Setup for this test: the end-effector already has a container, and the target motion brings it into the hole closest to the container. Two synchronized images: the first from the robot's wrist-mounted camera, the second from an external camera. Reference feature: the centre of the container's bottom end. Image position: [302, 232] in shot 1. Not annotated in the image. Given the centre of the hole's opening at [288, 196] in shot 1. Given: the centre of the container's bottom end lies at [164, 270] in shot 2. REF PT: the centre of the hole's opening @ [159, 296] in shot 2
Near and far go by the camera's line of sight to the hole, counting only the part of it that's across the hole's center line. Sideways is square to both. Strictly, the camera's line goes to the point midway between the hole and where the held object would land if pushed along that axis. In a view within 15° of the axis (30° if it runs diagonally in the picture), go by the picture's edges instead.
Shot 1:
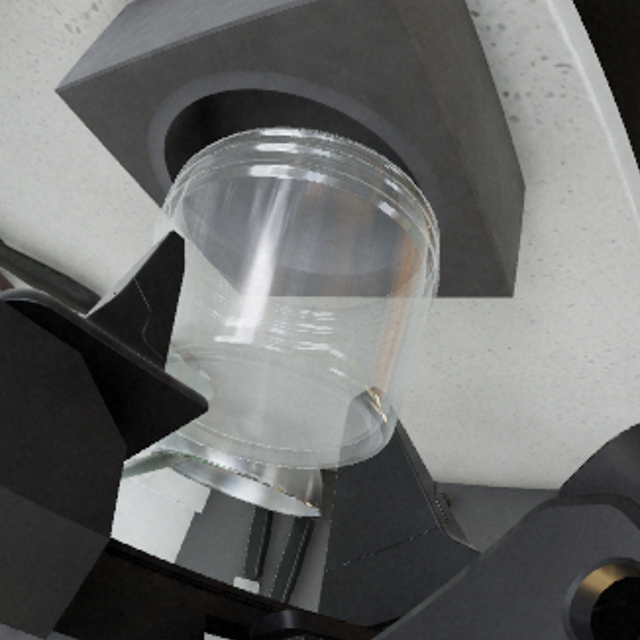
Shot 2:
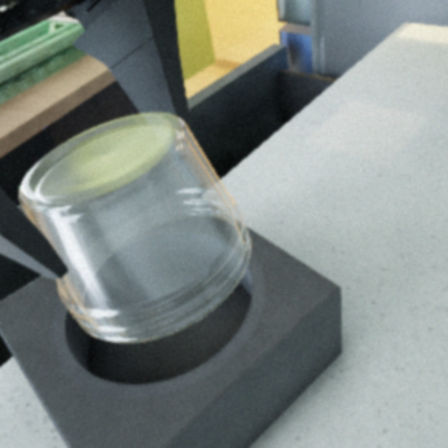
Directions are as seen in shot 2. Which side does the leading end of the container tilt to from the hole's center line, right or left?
right
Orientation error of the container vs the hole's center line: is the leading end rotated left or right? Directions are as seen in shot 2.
right
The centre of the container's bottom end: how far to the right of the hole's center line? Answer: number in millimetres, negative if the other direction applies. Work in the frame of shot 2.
6.4
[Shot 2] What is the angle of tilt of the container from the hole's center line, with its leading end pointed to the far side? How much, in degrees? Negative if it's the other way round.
-8.3
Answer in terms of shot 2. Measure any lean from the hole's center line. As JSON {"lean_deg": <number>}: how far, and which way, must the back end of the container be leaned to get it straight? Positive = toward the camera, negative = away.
{"lean_deg": 8.3}
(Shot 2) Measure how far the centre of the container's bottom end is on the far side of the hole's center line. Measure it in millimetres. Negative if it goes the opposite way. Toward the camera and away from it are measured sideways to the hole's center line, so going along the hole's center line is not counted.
6.2
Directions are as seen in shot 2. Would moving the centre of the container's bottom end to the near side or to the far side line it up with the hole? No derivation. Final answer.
near side
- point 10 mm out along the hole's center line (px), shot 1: [278, 220]
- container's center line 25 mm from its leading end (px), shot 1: [286, 297]
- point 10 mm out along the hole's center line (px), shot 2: [153, 282]
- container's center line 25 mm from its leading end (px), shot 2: [142, 228]
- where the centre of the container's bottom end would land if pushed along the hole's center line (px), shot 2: [169, 282]
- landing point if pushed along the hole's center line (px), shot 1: [310, 211]
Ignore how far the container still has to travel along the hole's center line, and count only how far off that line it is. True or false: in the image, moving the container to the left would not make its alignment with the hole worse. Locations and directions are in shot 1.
True
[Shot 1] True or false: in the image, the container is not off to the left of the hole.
True
